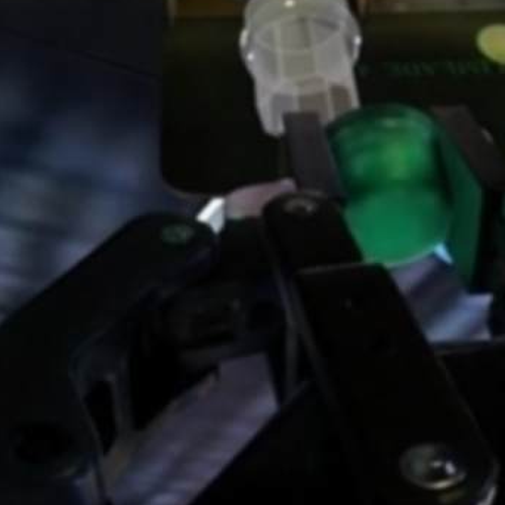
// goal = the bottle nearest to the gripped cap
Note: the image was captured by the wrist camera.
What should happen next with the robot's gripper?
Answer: Move the gripped cap 11.5 mm to the left and 6.4 mm toward the viewer. Then slide it straight on.
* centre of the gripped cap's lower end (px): [374, 147]
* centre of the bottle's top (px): [309, 109]
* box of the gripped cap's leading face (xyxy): [311, 102, 437, 188]
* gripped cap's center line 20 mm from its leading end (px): [389, 228]
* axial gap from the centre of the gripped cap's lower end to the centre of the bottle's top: 7.4 mm
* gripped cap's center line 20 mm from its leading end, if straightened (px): [390, 228]
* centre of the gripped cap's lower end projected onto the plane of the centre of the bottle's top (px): [369, 120]
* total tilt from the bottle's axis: 1°
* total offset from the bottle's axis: 13.1 mm
